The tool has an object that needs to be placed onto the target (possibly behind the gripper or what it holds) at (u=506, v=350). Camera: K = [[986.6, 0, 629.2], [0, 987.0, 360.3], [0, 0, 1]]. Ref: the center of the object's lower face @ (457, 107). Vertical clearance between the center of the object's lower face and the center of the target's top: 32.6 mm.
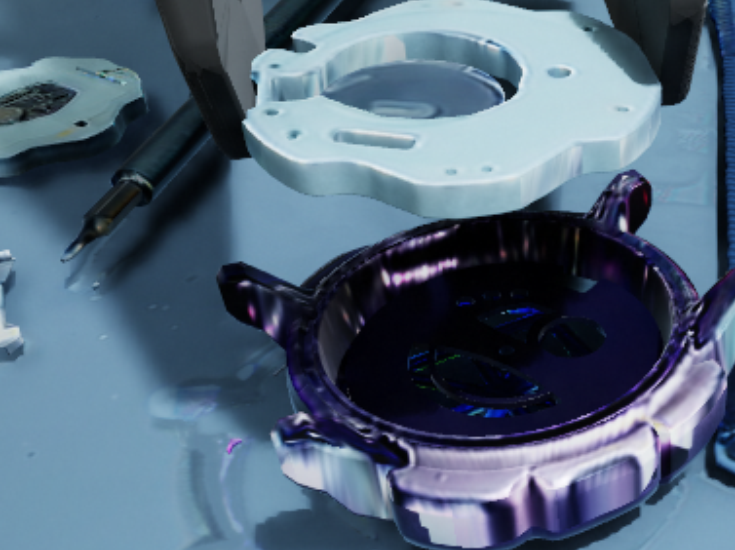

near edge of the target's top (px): (520, 462)
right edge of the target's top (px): (662, 332)
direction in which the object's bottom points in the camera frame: [-0.03, 0.75, 0.66]
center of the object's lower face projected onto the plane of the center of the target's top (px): (489, 364)

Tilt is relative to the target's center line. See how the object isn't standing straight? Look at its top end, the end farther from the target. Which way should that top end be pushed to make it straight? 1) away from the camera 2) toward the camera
1

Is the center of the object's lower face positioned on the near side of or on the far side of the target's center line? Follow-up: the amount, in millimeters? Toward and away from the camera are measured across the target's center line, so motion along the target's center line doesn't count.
near side, 2.2 mm

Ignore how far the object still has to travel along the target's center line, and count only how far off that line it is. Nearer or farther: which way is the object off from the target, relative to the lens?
Nearer
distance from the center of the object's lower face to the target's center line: 3.1 mm
